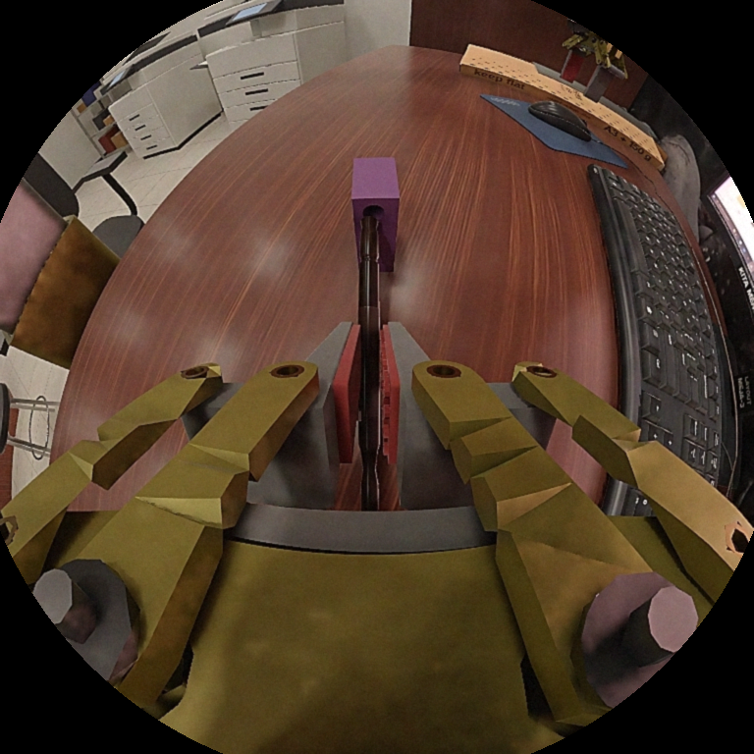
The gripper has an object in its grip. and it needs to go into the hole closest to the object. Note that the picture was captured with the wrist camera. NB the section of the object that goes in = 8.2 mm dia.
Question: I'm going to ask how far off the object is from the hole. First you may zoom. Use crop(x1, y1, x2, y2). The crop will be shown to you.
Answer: crop(310, 170, 420, 280)
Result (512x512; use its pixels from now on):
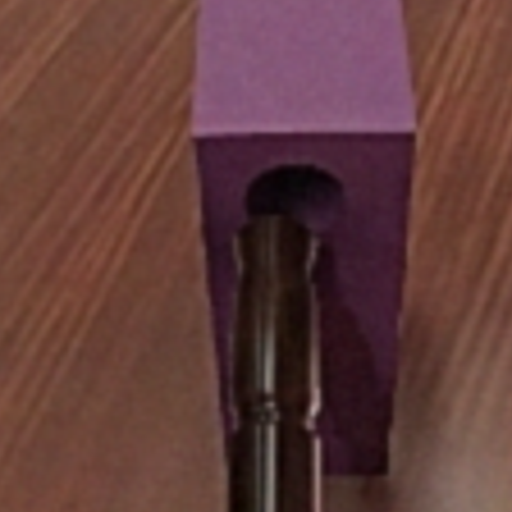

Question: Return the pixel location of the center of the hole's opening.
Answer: (295, 201)

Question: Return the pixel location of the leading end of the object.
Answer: (275, 232)

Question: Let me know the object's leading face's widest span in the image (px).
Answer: 83 px

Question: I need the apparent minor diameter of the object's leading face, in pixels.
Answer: 43 px

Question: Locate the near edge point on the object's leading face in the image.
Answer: (274, 210)

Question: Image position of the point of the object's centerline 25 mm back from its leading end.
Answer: (273, 452)

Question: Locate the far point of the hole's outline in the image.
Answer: (295, 236)

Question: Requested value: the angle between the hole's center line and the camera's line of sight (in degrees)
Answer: 42°

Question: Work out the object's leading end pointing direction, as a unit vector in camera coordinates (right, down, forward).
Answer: [0.00, -1.00, 0.02]

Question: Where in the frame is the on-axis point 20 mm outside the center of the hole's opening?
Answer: (299, 345)

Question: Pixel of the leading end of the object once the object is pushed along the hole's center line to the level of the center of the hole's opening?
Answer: (274, 222)

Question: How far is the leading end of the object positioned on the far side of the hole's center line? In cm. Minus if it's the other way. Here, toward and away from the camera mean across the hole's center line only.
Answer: 0.30

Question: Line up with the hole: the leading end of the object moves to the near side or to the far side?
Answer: near side

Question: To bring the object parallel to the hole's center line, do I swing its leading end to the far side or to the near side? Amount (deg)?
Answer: far side, 13°

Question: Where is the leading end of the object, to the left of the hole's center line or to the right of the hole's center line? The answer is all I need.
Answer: left

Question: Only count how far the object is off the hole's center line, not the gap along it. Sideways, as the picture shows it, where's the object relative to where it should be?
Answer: Too far left

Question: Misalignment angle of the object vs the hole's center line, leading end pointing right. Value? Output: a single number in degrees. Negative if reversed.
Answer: 1

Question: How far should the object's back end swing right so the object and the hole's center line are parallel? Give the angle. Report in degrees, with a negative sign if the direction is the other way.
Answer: 1
